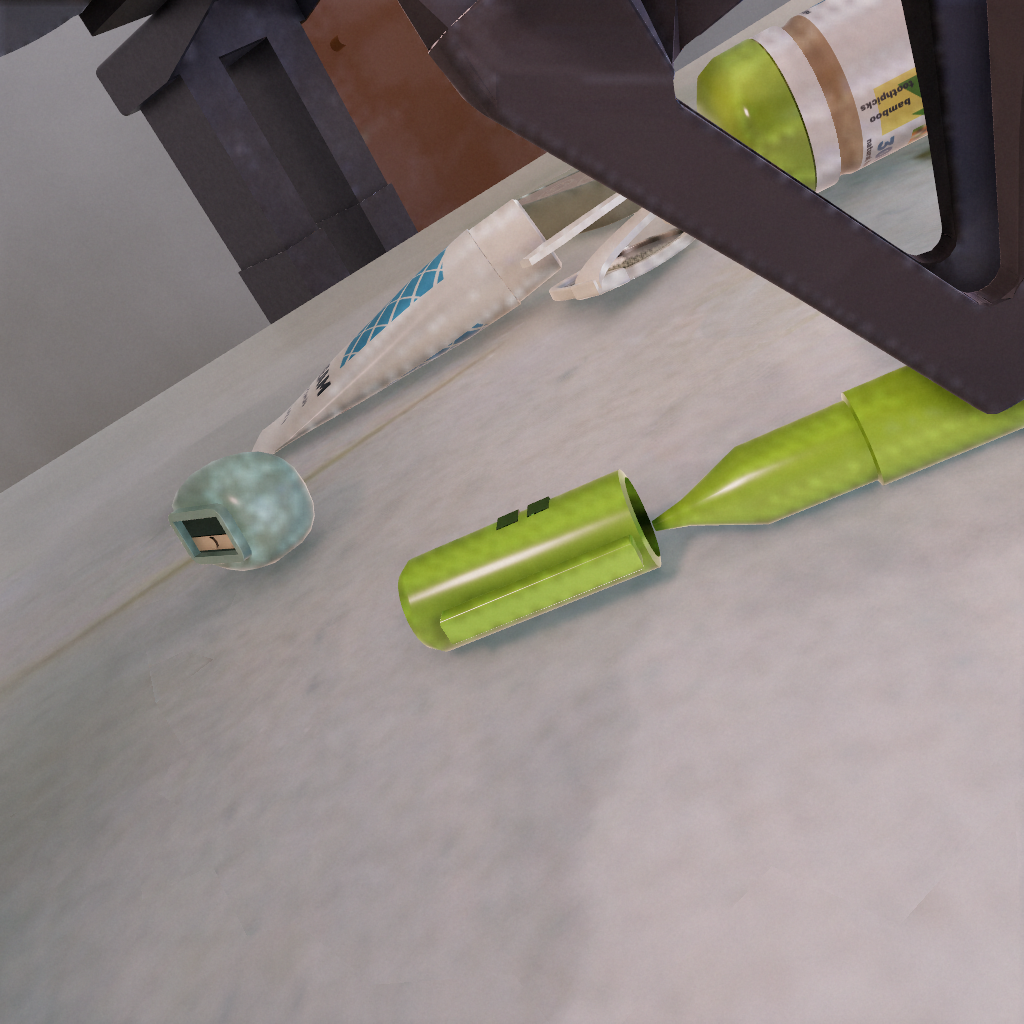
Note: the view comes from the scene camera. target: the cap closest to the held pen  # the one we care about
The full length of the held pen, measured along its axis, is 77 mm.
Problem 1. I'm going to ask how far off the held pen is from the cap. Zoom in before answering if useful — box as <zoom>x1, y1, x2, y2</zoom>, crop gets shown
<zoom>570, 380, 840, 650</zoom>
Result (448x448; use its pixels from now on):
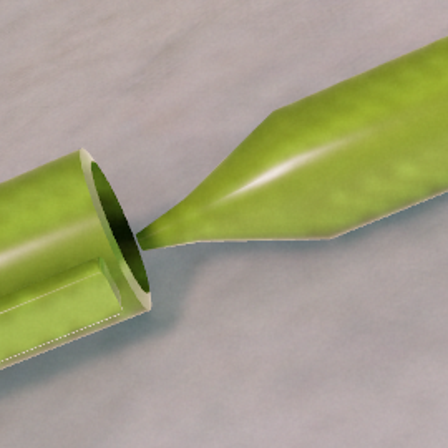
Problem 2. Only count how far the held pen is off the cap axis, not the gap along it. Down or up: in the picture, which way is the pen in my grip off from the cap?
down
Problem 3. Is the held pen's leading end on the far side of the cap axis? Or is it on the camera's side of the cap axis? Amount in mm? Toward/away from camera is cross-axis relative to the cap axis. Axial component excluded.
1 mm to the far side
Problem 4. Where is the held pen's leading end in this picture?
[139, 242]
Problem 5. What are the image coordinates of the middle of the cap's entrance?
[119, 227]
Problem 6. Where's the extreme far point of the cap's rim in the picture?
[128, 224]
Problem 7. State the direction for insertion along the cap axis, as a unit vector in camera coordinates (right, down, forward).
[-0.89, 0.38, 0.25]
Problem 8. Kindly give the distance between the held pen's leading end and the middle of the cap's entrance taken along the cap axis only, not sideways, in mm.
1
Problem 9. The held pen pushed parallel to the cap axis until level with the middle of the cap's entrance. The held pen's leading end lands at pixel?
[129, 246]
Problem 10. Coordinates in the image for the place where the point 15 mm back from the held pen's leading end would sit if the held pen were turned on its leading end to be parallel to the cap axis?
[302, 175]
